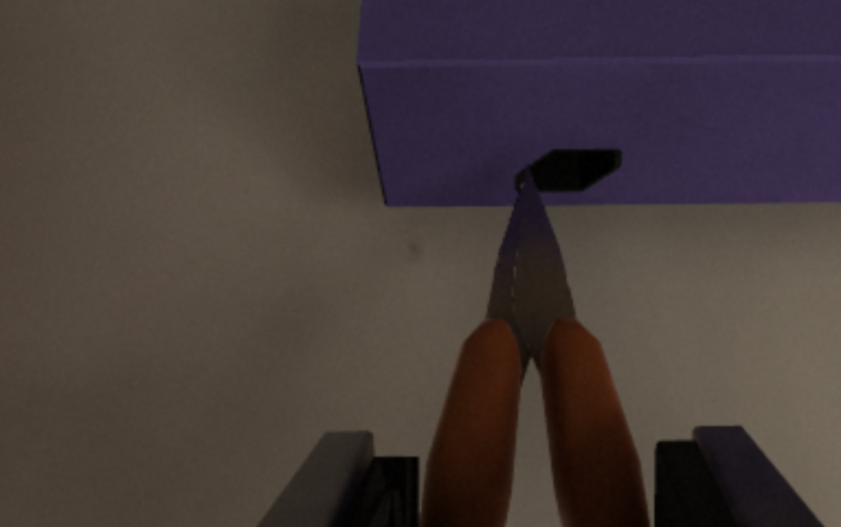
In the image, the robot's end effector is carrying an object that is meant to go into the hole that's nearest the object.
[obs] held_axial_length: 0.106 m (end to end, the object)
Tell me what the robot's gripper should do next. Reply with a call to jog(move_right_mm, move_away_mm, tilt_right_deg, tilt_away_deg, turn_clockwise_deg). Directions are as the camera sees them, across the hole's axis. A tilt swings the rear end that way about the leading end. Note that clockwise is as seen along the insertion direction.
jog(4.7, 5.3, -1, 14, 0)
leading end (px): [526, 168]
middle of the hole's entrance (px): [567, 171]
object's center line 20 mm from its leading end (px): [529, 294]
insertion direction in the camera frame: [0.01, -0.88, 0.47]
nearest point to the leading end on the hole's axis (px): [568, 196]
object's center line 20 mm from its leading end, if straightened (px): [527, 323]
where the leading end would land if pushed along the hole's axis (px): [526, 143]
